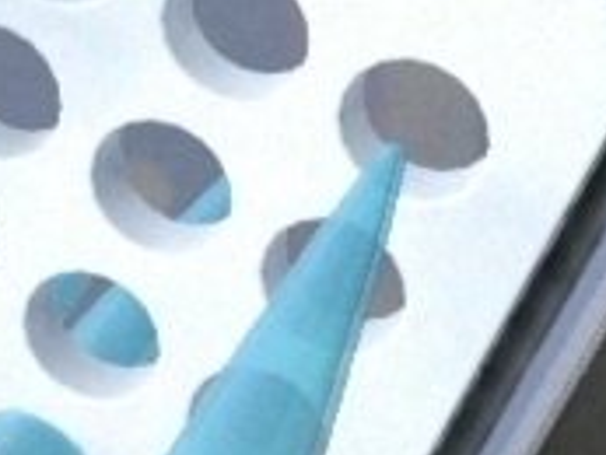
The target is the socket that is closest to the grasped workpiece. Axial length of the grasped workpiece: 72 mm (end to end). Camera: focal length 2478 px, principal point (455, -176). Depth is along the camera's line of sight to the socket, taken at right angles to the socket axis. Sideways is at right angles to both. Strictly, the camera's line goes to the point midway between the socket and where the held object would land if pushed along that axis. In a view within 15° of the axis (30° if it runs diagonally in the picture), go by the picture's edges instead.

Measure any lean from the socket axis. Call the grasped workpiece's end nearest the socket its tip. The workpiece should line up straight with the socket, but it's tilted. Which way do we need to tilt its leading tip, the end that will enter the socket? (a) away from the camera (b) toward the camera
b
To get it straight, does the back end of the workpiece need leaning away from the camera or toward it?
Away from the camera
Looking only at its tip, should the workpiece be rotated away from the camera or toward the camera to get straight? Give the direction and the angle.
Toward the camera, 3.8°
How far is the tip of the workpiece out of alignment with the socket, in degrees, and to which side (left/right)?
4.1 degrees, left
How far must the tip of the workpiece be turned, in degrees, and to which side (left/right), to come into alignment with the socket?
4.1 degrees, right
